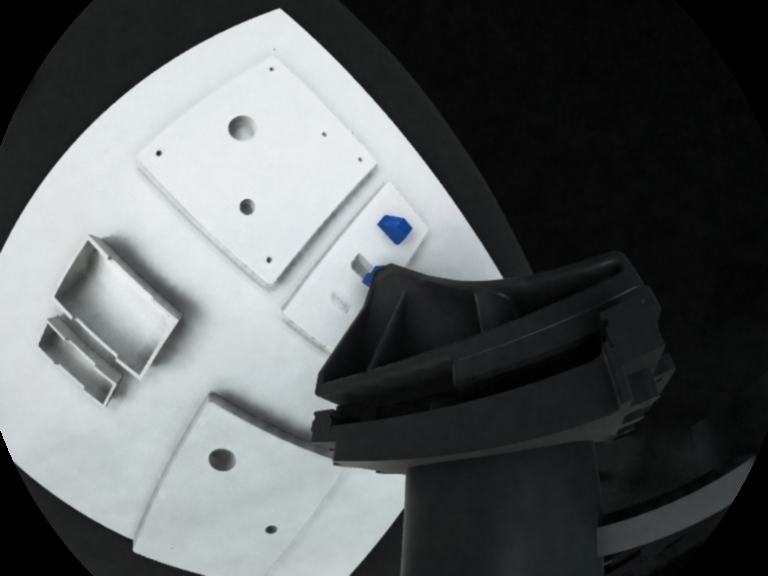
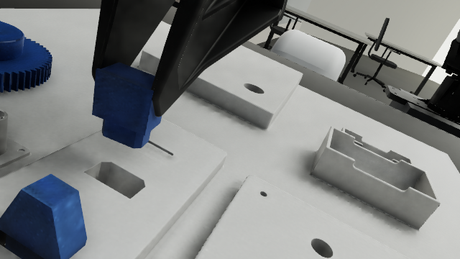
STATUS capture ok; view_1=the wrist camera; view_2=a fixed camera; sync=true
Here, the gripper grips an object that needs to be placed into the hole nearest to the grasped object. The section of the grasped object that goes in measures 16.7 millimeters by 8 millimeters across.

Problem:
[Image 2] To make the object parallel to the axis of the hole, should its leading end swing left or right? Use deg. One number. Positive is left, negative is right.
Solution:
4

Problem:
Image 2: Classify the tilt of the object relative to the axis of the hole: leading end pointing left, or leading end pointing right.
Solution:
Right

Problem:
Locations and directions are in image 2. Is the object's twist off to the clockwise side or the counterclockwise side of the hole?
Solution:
counterclockwise

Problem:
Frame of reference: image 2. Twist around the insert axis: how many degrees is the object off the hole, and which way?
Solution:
5°, counterclockwise

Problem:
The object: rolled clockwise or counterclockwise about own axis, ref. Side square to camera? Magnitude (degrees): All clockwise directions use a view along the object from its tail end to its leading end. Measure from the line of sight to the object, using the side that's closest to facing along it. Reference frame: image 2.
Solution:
Clockwise, 27 deg

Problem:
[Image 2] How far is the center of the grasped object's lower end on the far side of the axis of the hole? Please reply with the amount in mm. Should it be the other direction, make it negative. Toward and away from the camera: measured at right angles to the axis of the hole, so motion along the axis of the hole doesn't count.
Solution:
9

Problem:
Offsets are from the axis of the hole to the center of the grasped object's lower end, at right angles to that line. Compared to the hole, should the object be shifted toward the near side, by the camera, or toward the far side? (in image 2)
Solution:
Toward the near side, 9 mm.

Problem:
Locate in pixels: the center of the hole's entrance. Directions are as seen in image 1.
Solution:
(364, 269)

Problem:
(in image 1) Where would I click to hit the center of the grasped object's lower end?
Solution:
(373, 283)

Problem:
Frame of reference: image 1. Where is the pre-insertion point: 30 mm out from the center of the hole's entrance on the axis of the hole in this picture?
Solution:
(392, 267)

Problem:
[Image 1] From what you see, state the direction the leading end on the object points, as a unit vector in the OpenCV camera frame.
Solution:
[-0.63, -0.03, 0.78]

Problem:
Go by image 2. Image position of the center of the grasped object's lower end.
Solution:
(124, 137)

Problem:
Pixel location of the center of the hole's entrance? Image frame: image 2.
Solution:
(117, 177)

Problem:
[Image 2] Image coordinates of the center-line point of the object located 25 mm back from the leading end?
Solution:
(133, 77)

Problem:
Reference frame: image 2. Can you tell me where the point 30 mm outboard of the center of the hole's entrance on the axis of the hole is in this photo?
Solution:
(134, 107)

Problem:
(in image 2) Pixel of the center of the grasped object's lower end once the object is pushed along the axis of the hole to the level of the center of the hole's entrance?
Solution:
(118, 162)

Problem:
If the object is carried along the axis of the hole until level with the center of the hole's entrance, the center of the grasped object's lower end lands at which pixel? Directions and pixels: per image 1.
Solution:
(364, 283)
